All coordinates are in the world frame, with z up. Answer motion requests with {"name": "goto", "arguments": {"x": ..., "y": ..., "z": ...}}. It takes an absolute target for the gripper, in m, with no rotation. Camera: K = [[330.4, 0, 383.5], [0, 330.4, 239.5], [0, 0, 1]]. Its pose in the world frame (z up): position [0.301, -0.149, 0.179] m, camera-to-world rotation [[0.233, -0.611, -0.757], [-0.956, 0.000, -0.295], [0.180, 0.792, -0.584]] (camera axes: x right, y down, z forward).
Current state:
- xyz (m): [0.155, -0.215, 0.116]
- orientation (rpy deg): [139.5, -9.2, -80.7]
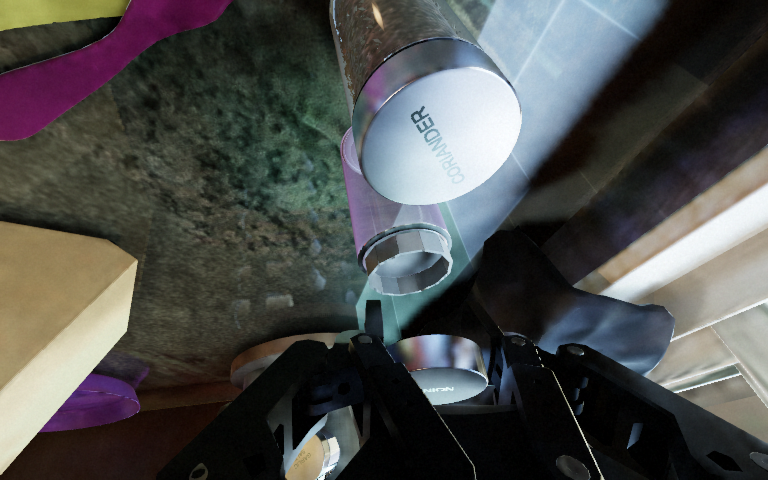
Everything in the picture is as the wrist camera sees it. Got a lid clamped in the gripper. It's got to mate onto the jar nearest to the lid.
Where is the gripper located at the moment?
[0.155, -0.215, 0.116]
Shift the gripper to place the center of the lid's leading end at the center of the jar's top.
{"name": "goto", "arguments": {"x": 0.172, "y": -0.209, "z": 0.085}}
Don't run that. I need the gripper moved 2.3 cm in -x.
{"name": "goto", "arguments": {"x": 0.132, "y": -0.215, "z": 0.116}}
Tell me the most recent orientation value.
[139.5, -9.2, -80.7]
